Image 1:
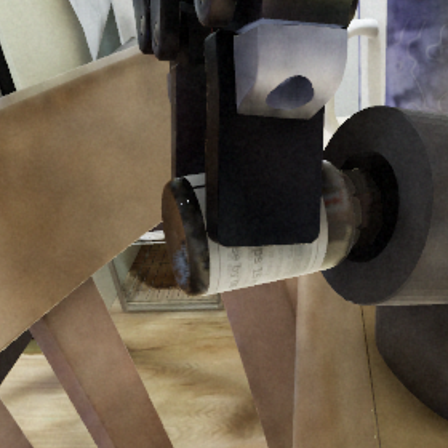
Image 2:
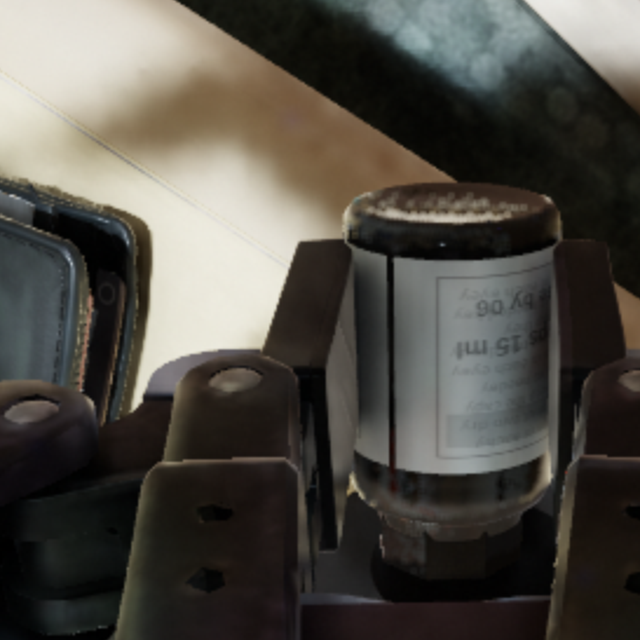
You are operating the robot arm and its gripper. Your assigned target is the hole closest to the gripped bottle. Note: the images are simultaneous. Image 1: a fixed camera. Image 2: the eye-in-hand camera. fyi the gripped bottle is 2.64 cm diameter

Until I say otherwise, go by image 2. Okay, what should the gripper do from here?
Tilt the gripped bottle's rear end 4 deg to the left and 12 deg toward the viewer, pivoting on its leading end. Shift the gripped bottle 3 mm to the right. Then slide it straight in.
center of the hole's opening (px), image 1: (360, 206)
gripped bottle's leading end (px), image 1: (360, 206)
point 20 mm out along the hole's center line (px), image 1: (288, 202)
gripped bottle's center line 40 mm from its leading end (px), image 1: (200, 235)
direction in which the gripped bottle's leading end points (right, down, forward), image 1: [0.95, -0.18, 0.26]
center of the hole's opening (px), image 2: (474, 559)
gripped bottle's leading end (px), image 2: (450, 547)
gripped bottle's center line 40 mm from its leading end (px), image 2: (451, 250)
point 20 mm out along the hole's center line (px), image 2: (467, 434)
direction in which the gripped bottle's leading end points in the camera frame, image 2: [0.00, 0.93, 0.38]
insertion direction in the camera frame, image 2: [0.06, 0.83, 0.56]
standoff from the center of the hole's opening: 2 mm
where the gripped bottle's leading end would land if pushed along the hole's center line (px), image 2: (451, 561)
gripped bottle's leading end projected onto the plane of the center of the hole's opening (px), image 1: (368, 207)
